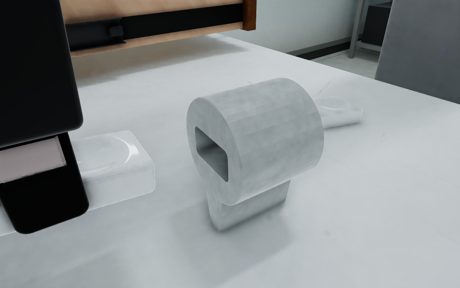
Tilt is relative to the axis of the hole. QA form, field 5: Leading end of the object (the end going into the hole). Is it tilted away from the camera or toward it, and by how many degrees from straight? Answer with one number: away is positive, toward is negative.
5°
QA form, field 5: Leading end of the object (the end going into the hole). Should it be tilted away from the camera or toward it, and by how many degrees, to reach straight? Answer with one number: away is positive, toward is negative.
-5°
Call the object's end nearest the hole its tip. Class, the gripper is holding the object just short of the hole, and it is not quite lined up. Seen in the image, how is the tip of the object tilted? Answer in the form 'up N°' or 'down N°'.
down 5°
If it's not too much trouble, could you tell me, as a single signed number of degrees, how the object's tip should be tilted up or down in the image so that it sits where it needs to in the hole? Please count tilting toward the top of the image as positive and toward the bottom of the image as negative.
+5°
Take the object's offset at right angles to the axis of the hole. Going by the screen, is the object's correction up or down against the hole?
The correction is down on the screen.
